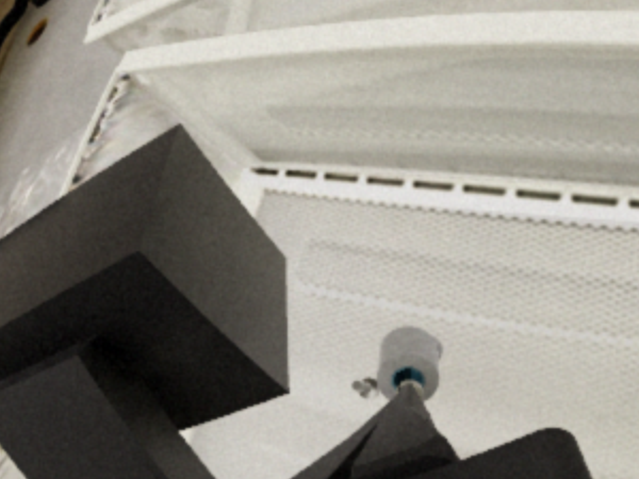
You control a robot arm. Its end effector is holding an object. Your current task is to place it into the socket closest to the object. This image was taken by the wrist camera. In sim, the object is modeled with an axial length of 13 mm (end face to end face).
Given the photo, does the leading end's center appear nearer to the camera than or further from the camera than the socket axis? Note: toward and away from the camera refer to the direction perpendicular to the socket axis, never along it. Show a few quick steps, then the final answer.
Leading end at (409, 390), socket at (408, 380)
Gap along the axis ≈ 10.4 mm
Pushed straight in, it lands at (410, 374)
Its miss has a component of 6.2 px nearer to the camera
Scale that way ≈ 2.3 px/mm
Offset = 6.2 / 2.3 = 2.7 mm
Answer: Nearer
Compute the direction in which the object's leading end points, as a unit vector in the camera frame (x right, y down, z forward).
[0.00, -0.25, 0.97]
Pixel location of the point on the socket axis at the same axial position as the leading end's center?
(407, 397)
